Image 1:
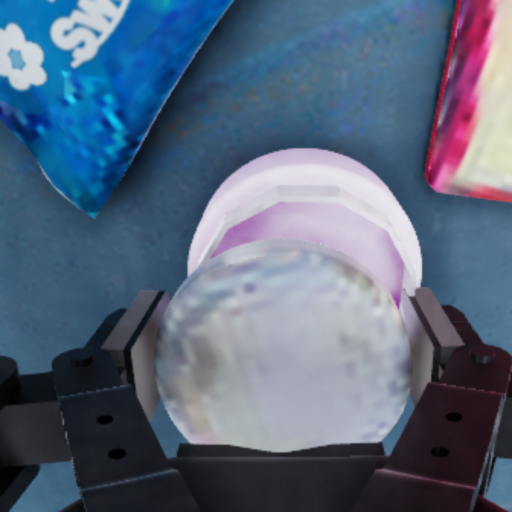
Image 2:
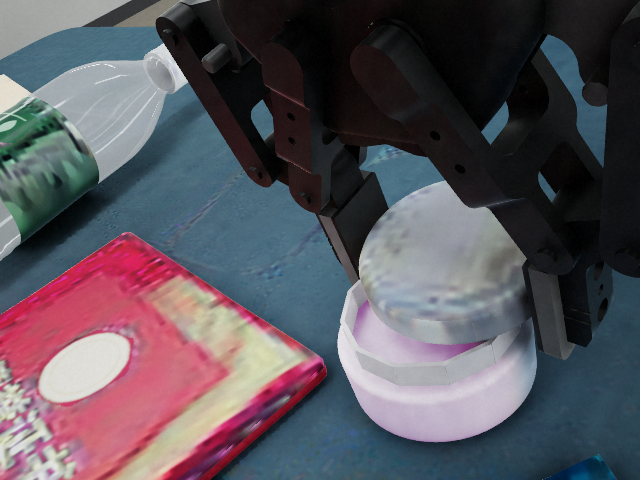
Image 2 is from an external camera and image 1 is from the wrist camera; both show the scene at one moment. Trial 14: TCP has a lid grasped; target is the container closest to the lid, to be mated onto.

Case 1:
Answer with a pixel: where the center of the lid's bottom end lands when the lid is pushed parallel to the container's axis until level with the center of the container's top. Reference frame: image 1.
(283, 345)
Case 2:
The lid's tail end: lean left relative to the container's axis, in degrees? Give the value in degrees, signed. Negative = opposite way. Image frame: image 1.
0
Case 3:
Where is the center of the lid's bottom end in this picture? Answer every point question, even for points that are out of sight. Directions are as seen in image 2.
(461, 264)
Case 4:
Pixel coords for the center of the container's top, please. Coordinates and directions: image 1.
(305, 300)
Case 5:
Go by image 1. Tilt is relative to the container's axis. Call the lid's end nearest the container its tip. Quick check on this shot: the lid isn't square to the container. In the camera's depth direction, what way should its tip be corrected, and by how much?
Toward the camera, 6°
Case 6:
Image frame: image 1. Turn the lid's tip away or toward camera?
toward
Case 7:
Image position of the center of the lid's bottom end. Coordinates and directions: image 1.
(283, 358)
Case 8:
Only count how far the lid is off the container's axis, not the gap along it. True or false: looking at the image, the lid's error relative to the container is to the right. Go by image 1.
False
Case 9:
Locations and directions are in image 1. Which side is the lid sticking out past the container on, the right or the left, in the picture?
left
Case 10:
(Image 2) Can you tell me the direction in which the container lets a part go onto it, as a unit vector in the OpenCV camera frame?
[0.28, 0.78, 0.56]
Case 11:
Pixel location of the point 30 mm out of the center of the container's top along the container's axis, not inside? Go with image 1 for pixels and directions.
(311, 373)
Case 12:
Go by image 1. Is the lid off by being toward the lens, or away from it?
Away from the lens, 12.6 mm.
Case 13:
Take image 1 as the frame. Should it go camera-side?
Yes.
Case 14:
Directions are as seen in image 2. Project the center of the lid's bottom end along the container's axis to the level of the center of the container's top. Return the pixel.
(464, 278)
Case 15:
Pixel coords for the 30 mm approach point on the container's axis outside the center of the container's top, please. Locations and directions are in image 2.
(405, 220)
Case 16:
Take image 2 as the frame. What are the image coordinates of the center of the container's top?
(426, 300)
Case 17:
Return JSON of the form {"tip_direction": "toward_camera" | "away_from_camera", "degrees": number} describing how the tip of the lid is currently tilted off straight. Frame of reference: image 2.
{"tip_direction": "away_from_camera", "degrees": 5}
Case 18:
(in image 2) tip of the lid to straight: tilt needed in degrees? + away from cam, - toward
-5°
